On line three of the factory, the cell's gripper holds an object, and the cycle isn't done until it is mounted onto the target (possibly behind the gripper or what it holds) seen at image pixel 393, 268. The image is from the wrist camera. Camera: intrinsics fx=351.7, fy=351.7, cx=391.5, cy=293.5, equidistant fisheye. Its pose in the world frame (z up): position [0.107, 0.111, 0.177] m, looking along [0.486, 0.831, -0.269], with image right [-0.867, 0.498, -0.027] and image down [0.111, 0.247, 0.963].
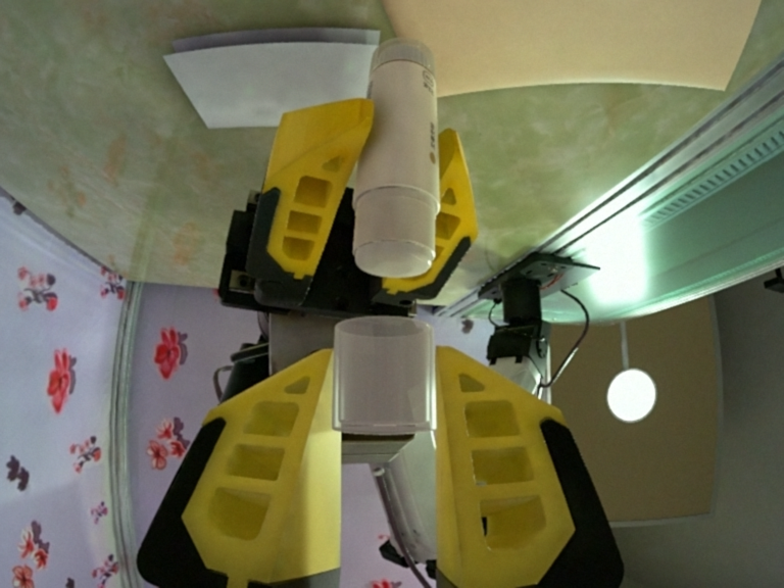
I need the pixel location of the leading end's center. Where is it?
(384, 327)
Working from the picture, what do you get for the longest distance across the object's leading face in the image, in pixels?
98
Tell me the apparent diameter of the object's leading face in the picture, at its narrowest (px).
22
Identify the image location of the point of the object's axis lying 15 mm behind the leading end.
(384, 386)
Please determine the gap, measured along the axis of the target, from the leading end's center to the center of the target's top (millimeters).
16
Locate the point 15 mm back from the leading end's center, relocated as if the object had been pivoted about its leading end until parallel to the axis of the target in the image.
(382, 386)
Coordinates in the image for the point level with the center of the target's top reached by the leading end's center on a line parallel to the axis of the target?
(386, 268)
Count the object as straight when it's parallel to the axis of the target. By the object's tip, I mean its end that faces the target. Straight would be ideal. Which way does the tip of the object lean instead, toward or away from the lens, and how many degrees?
Away from the lens, 2°
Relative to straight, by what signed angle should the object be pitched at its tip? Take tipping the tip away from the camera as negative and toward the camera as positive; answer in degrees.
+2°
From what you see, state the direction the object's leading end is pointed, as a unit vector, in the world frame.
[0.05, 0.02, -1.00]
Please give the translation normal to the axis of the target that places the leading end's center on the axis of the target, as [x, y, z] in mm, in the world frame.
[-1.9, 0.9, 0.0]
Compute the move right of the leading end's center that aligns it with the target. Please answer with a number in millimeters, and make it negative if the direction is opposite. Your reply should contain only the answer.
2
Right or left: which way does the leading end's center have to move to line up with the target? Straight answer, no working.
Right
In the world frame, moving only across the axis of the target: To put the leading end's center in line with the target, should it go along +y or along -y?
+y
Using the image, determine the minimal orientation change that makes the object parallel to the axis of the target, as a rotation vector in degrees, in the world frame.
[-1, 3, 0]
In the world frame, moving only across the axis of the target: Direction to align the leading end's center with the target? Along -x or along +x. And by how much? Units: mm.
2 mm -x
